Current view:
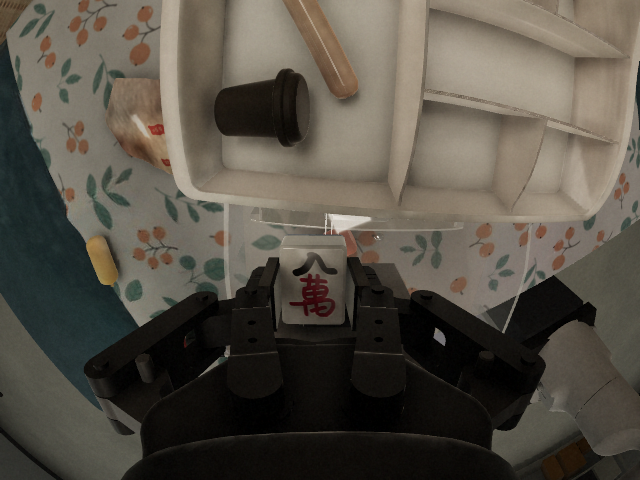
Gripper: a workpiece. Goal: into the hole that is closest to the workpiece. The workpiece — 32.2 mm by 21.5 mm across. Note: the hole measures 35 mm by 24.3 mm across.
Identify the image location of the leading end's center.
(314, 315)
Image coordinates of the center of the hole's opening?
(334, 313)
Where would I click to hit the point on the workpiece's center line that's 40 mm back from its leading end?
(313, 245)
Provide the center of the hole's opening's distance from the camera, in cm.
17.8 cm
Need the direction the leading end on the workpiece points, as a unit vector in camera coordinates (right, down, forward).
[0.00, 0.96, 0.28]
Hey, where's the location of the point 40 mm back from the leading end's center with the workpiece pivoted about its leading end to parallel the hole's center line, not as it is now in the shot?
(315, 248)
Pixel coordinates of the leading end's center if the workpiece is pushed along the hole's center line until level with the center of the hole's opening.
(313, 318)
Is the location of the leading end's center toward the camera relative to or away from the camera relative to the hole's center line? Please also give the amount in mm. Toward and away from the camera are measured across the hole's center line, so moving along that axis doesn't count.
toward, 5.5 mm
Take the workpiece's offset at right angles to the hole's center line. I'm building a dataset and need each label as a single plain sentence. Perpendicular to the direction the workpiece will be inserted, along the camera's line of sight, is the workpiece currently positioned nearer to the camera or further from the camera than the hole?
It is positioned nearer to the camera.
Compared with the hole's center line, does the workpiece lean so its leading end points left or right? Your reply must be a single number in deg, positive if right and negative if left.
2
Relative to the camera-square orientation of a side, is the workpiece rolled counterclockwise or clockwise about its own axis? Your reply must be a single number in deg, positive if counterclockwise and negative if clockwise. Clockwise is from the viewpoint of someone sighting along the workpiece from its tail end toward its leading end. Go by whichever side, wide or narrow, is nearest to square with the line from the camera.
-2
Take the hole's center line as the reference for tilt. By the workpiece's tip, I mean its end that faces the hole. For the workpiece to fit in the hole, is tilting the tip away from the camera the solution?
Yes
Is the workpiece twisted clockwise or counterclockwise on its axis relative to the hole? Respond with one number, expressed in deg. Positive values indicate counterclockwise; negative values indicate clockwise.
-2
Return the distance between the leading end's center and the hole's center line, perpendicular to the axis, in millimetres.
12.6 mm
